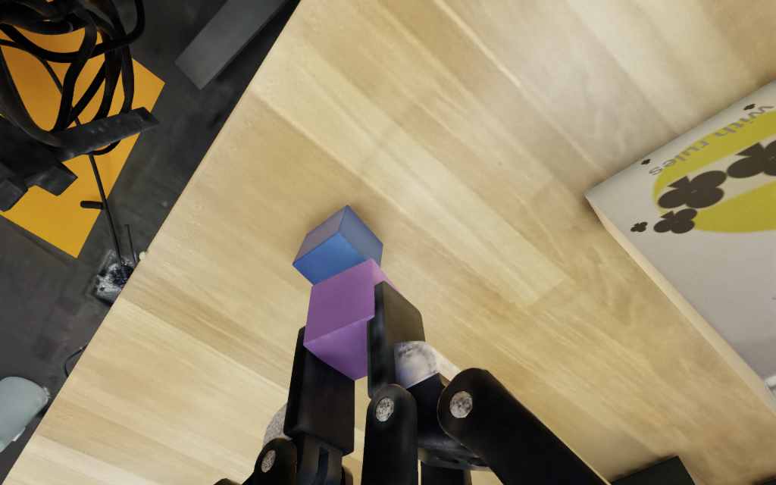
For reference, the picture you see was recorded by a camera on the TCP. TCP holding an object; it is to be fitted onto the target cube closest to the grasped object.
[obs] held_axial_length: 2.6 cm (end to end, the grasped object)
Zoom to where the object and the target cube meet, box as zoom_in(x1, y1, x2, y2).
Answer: zoom_in(240, 140, 490, 390)
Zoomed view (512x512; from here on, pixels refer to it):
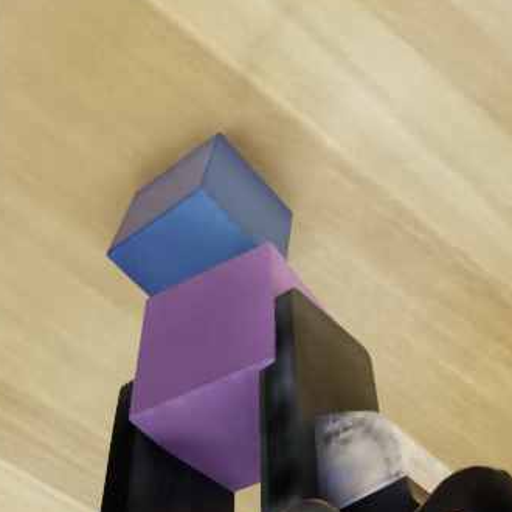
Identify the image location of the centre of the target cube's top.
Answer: (195, 267)
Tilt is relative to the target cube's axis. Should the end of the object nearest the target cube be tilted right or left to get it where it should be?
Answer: right
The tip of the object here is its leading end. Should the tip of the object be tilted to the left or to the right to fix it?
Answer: The tip should be tilted to the right.
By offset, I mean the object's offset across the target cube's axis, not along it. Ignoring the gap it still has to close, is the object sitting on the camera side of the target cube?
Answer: Yes
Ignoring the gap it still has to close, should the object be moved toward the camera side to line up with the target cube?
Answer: No
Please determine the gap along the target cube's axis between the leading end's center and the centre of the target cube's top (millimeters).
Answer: 16 mm
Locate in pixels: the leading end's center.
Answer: (246, 313)
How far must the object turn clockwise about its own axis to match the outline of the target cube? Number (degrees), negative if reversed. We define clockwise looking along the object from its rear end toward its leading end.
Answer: -8
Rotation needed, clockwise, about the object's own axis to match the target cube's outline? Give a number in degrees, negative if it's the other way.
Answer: -8
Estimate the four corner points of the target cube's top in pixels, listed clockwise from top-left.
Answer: (102, 255), (201, 186), (287, 279), (190, 339)
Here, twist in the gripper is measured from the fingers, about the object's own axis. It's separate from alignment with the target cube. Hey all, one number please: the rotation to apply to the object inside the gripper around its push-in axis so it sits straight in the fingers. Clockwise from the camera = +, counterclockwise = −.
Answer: -8°
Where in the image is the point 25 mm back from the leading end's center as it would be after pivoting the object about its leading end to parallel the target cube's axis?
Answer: (227, 415)
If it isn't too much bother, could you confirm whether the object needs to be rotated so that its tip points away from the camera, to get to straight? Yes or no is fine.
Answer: Yes
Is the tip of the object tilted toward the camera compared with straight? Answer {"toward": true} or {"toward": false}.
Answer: {"toward": true}
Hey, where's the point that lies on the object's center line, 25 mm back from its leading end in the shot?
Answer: (245, 432)
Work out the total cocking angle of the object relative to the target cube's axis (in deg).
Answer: 10°
